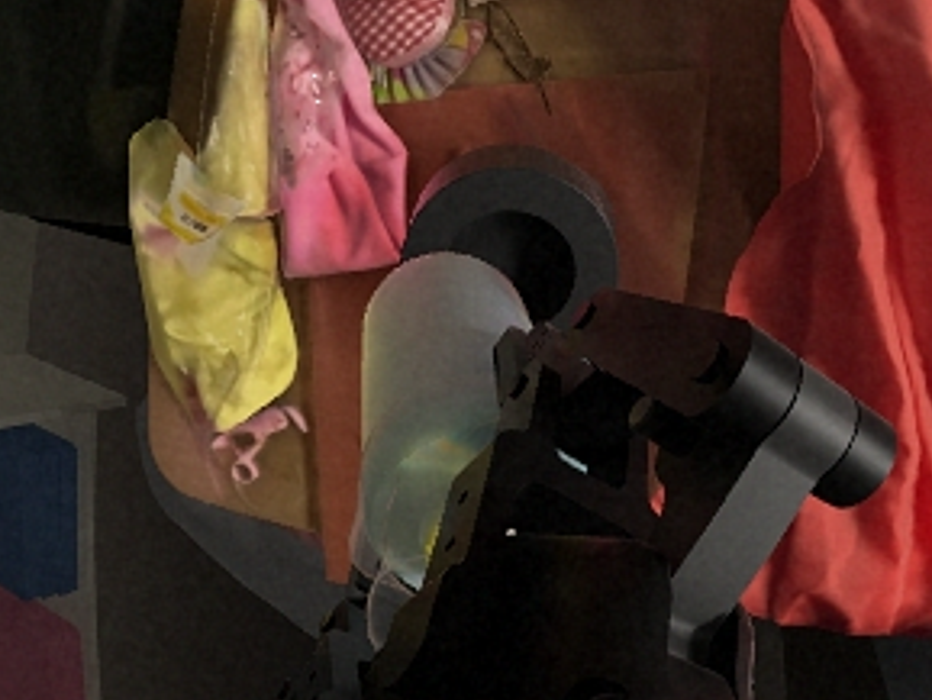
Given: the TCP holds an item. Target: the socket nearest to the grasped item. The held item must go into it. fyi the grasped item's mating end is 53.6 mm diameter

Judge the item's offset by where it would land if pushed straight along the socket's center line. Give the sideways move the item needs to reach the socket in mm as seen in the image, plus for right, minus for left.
+23.0 mm
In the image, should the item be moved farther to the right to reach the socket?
Yes
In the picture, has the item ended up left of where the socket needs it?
Yes
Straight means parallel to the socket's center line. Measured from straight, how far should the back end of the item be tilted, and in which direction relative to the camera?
5°, away from the camera
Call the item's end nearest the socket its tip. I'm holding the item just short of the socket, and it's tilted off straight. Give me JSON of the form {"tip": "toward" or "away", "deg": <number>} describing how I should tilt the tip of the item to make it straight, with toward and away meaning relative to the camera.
{"tip": "toward", "deg": 5}
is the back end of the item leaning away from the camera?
no
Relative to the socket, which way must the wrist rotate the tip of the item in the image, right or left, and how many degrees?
Right, 8 degrees
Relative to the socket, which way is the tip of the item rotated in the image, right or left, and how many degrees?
Left, 8 degrees
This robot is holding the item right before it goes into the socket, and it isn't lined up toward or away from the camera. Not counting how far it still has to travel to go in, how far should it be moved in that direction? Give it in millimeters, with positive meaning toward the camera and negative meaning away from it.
-14.0 mm
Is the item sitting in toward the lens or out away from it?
in
